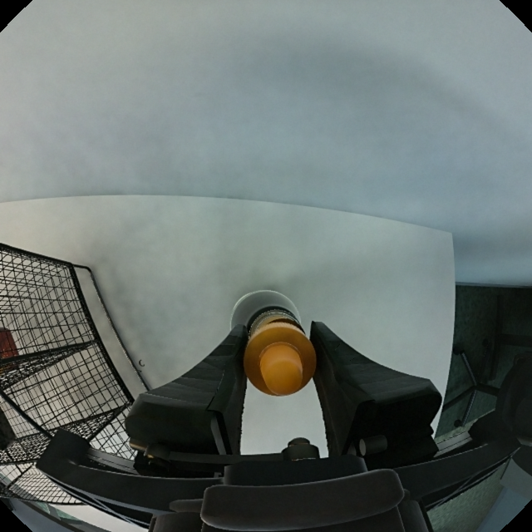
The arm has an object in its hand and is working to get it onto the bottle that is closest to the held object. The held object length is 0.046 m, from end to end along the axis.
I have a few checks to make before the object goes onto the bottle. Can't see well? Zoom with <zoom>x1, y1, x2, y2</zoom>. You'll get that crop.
<zoom>200, 280, 340, 420</zoom>
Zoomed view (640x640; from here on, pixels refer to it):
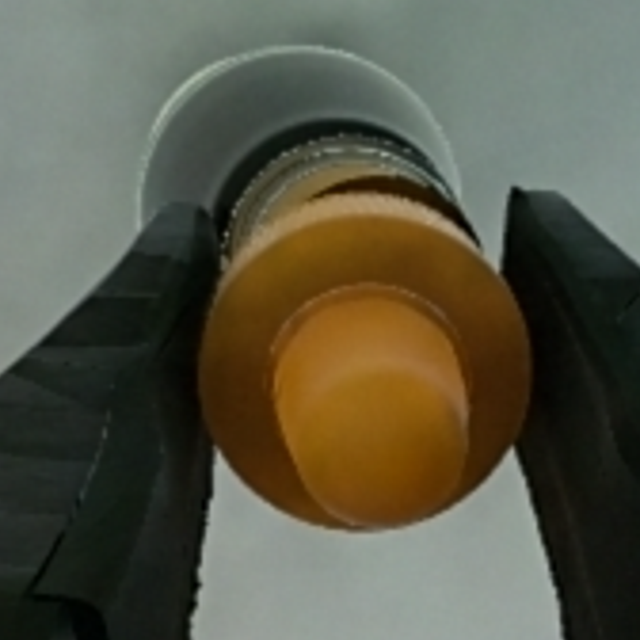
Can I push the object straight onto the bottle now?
No. Swing the object's rear end 7° right and 3° toward the bottom of the picture, pivoting on its leading end. Shift the object 2.9 mm right and 4.5 mm toward the top of the picture. Then guide it straight on.
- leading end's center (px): [358, 341]
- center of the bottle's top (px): [375, 288]
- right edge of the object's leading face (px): [508, 336]
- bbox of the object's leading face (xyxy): [207, 193, 507, 481]
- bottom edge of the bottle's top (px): [374, 398]
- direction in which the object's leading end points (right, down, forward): [0.01, 0.17, 0.98]
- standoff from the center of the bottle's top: 6.0 mm
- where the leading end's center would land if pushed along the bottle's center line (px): [349, 328]
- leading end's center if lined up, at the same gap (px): [386, 299]
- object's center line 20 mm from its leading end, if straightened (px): [397, 395]
